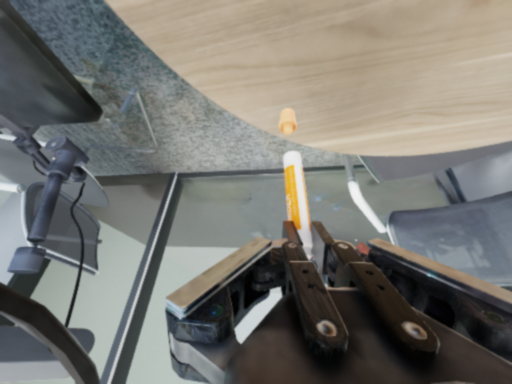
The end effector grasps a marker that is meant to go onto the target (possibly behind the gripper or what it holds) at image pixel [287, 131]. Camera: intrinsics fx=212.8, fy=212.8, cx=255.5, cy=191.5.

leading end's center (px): (291, 156)
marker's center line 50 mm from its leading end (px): (296, 200)
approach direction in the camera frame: [0.07, -0.85, 0.52]
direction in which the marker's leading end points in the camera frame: [0.01, -0.84, 0.54]
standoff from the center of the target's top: 33.8 mm
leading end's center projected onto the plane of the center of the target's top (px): (291, 132)
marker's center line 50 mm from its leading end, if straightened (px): (293, 201)

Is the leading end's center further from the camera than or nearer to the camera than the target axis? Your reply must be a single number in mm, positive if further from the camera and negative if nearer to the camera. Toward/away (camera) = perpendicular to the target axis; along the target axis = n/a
+1.9

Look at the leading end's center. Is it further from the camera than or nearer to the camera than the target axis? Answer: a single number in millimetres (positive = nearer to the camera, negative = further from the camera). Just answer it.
-1.9

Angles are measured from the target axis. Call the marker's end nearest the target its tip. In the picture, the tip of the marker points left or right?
left

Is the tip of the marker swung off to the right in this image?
No.
